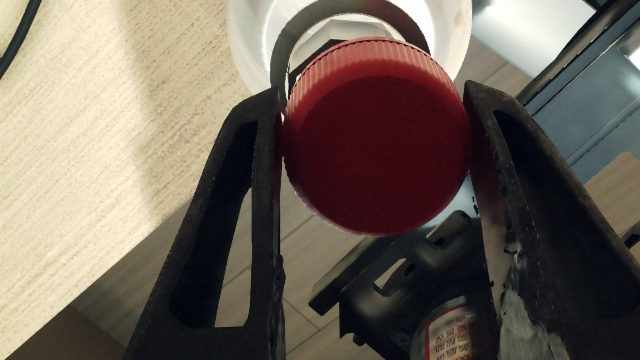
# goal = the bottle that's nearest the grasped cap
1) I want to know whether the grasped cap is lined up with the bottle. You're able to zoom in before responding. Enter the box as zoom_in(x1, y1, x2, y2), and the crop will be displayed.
zoom_in(180, 0, 520, 340)
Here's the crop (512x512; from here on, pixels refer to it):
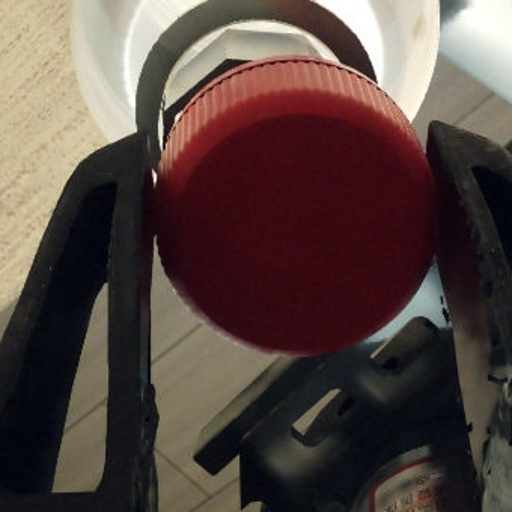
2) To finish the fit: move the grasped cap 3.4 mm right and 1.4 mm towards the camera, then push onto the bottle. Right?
Not yet. That move goes the wrong way. Tilt the grasped cap's tail end 4° away from the camera, pivoting on its leading end. Move the grasped cap 3.4 mm left and 1.4 mm towards the camera. Then push it straight on.
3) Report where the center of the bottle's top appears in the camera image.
(259,155)
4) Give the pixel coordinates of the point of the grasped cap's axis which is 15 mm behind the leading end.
(297,230)
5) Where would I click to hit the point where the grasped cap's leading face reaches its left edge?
(159,196)
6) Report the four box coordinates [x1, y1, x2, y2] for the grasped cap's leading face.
[159, 55, 421, 303]
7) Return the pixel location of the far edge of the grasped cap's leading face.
(298,304)
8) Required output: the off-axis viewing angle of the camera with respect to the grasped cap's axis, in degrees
19°
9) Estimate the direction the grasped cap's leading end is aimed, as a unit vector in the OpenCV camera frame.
[0.01, -0.39, 0.92]
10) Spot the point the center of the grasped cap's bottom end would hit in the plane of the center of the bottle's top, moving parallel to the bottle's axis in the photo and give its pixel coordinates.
(287,164)
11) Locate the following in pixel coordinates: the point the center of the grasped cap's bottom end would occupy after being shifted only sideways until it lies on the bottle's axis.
(260,176)
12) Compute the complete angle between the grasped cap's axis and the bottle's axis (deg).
5°
